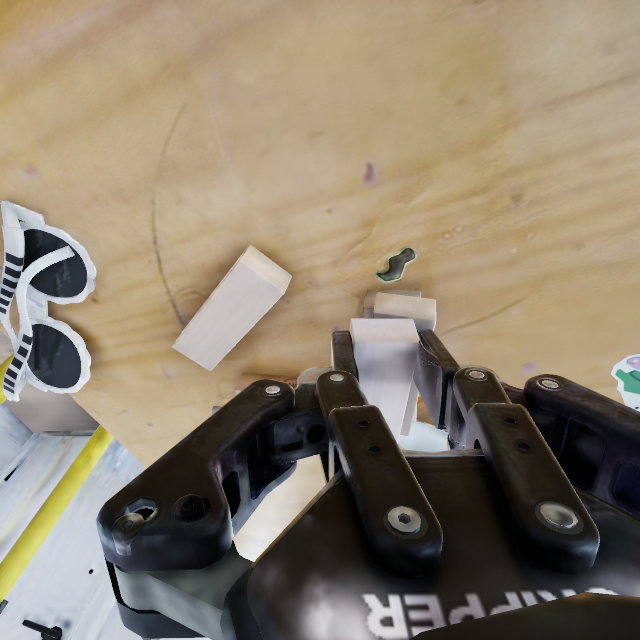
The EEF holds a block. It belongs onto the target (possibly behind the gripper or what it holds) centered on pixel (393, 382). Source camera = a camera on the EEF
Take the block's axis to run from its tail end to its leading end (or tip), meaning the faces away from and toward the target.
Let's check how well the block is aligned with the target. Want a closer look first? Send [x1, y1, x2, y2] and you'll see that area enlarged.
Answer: [280, 240, 500, 460]
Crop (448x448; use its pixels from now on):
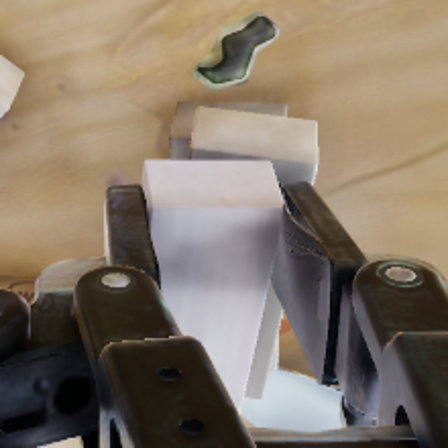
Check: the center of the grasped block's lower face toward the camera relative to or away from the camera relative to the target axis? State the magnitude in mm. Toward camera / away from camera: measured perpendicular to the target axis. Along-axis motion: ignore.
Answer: 0 mm
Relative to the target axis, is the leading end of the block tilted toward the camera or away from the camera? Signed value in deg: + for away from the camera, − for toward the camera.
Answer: 2
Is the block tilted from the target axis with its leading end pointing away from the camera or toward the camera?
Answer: Away
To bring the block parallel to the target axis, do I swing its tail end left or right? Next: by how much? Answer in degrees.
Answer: Left, 13 degrees
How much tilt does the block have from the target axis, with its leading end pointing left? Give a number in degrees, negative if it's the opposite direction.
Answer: 13
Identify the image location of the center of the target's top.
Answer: (230, 289)
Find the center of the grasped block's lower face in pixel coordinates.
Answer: (187, 297)
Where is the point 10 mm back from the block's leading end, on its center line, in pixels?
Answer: (193, 332)
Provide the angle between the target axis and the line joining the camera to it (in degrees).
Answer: 47 degrees
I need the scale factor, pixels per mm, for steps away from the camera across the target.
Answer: 3.1
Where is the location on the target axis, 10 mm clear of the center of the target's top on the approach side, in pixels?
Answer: (226, 324)
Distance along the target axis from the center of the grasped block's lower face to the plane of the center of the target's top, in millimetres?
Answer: 4 mm
